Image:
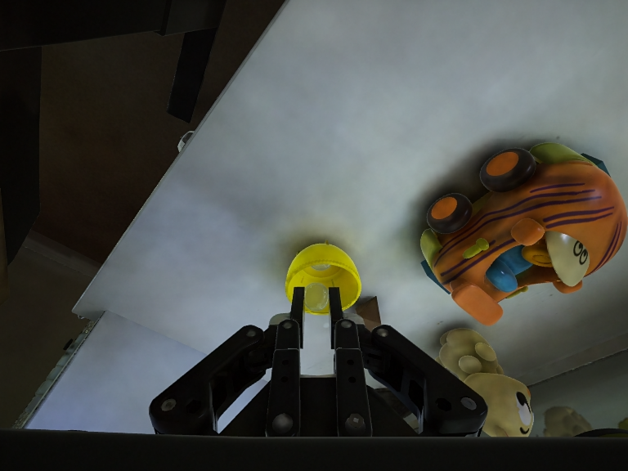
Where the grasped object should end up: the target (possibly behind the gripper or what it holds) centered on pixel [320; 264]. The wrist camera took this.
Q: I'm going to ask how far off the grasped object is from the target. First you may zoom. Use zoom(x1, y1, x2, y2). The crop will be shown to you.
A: zoom(260, 220, 370, 330)
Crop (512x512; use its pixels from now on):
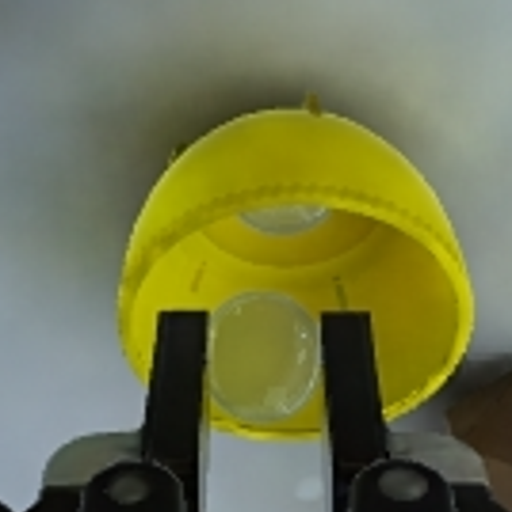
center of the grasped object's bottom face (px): (260,350)
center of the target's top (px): (284,208)
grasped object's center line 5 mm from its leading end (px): (260,363)
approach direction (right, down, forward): [-0.02, -0.59, 0.81]
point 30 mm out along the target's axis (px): (290,333)
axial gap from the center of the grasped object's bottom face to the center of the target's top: 39.5 mm
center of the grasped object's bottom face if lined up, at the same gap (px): (292,379)
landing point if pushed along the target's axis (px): (255,180)
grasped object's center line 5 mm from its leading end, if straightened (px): (261,376)

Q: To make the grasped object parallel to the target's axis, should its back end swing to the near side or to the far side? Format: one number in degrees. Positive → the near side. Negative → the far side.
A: -26.2

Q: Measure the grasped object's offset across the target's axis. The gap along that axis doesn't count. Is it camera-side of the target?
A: Yes.

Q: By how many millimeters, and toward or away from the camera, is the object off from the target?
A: 6.6 mm toward the camera.
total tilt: 26.2°
